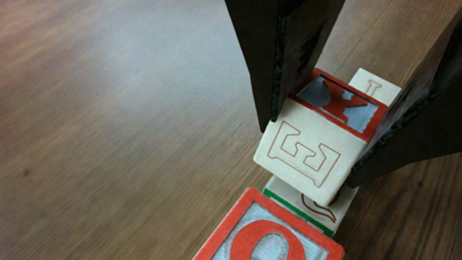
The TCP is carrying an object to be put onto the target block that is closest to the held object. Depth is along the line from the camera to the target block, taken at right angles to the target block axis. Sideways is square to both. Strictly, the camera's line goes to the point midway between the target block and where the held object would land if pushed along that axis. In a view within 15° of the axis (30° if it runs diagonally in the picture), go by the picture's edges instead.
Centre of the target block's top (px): (316, 180)
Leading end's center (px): (303, 163)
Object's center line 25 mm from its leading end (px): (332, 111)
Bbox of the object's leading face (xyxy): [251, 126, 350, 209]
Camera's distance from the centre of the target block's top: 14.5 cm
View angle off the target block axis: 36°
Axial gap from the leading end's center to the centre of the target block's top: 4.7 mm
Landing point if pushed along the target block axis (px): (299, 170)
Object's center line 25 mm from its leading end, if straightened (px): (324, 121)

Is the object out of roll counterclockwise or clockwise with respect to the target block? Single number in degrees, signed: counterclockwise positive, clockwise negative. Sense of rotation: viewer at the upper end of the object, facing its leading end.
-1

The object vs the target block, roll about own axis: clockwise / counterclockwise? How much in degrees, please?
Clockwise, 1°

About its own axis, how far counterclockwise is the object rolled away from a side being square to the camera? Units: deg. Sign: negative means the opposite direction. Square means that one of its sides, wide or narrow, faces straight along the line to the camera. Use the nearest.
-5

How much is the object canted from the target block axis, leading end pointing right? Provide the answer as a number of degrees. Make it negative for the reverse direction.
-1

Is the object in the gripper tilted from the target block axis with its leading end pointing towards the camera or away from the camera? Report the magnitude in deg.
Towards, 16°

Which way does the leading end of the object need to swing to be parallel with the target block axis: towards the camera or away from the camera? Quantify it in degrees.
Away, 16°
